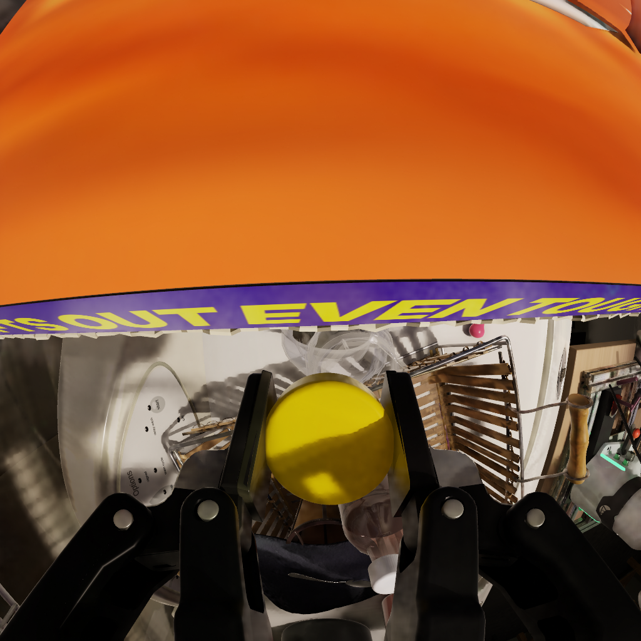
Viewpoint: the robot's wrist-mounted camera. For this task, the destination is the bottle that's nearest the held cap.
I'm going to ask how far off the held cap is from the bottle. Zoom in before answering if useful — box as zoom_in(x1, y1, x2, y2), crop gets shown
zoom_in(200, 270, 460, 530)
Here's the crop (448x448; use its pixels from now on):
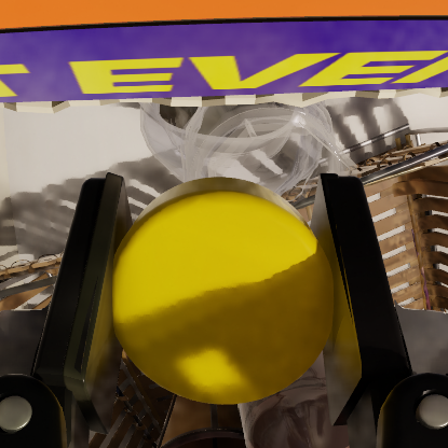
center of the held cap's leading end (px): (222, 276)
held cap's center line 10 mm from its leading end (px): (222, 293)
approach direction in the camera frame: [-0.03, -0.15, 0.99]
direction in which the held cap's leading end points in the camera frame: [0.03, 0.07, 1.00]
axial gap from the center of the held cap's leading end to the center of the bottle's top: 11.4 mm
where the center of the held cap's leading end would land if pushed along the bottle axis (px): (218, 249)
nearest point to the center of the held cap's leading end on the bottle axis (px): (296, 224)
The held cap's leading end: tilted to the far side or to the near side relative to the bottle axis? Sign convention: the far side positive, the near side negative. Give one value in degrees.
+13
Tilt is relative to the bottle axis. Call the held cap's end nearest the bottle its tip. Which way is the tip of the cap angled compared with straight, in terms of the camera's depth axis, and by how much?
Away from the camera, 13°
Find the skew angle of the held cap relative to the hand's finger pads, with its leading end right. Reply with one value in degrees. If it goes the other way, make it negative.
+1
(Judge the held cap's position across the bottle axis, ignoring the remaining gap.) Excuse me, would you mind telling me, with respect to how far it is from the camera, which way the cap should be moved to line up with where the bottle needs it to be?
Nearer the camera
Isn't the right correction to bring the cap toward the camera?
Yes
